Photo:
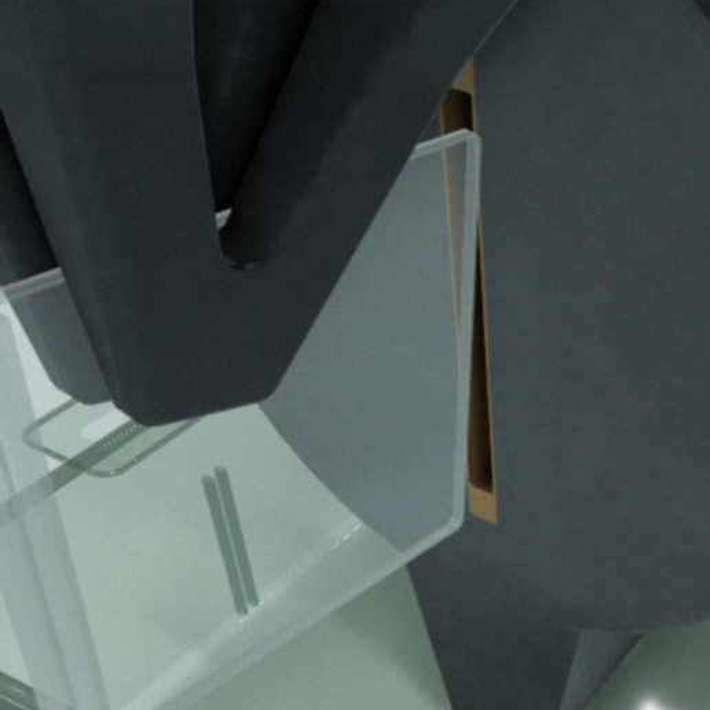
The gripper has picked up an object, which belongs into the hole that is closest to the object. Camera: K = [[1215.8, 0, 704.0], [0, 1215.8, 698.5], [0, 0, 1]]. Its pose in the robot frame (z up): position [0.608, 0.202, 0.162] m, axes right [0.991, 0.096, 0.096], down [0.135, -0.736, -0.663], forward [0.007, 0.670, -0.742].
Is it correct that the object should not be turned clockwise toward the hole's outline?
Yes

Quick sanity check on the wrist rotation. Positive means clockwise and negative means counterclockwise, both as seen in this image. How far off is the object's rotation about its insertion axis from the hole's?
4°

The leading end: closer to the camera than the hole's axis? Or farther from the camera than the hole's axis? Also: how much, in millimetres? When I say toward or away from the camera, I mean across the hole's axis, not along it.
closer, 5.3 mm

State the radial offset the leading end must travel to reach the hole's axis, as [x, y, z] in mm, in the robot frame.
[-5.3, 2.1, -1.9]

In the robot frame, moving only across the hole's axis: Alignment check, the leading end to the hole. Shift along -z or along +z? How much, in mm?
-z, 1.9 mm

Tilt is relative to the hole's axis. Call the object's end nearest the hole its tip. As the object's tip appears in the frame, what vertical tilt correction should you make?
Tip tilted up

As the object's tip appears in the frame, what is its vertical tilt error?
Tip tilted down

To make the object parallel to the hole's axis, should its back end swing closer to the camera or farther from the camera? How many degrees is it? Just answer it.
closer, 3°

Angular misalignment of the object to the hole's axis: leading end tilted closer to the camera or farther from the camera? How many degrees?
closer, 3°

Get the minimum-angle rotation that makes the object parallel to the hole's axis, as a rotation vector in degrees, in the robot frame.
[3, -1, 8]

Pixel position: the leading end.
(466, 351)

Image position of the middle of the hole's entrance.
(470, 316)

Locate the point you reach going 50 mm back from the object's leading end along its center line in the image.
(77, 552)

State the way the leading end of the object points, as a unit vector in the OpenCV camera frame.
[0.56, -0.53, 0.64]

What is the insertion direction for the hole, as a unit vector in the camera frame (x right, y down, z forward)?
[0.45, -0.64, 0.63]

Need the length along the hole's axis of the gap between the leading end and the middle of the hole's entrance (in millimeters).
9.0 mm

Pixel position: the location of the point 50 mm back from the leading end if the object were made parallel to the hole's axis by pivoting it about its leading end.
(140, 610)

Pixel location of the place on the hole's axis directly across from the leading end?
(426, 349)

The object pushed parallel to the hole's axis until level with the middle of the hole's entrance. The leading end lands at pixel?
(510, 317)
